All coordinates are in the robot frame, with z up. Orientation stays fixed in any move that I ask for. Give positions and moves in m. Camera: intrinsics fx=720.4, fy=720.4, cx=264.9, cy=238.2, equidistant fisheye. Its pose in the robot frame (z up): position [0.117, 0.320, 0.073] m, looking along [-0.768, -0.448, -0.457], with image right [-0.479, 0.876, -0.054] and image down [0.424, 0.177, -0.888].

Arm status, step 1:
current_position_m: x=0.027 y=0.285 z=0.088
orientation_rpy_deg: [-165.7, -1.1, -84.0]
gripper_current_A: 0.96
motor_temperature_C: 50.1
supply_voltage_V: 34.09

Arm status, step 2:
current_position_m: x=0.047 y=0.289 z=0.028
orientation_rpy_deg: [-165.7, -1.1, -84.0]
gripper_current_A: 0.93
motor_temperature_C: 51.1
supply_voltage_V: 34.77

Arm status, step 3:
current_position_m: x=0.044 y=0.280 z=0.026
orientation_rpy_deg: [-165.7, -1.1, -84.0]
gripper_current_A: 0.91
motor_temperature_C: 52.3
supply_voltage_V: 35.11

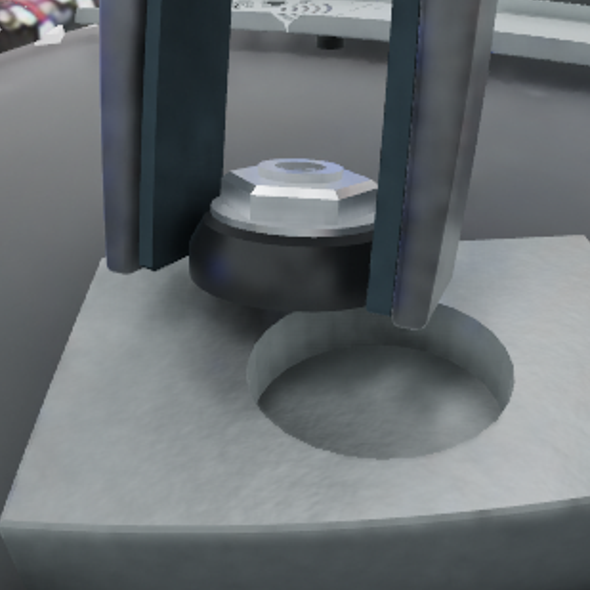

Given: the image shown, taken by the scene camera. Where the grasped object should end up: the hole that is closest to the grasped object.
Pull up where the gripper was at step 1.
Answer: x=0.027 y=0.285 z=0.088

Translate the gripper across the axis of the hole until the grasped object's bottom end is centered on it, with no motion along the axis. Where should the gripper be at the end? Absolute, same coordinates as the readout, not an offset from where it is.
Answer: x=0.054 y=0.297 z=0.026
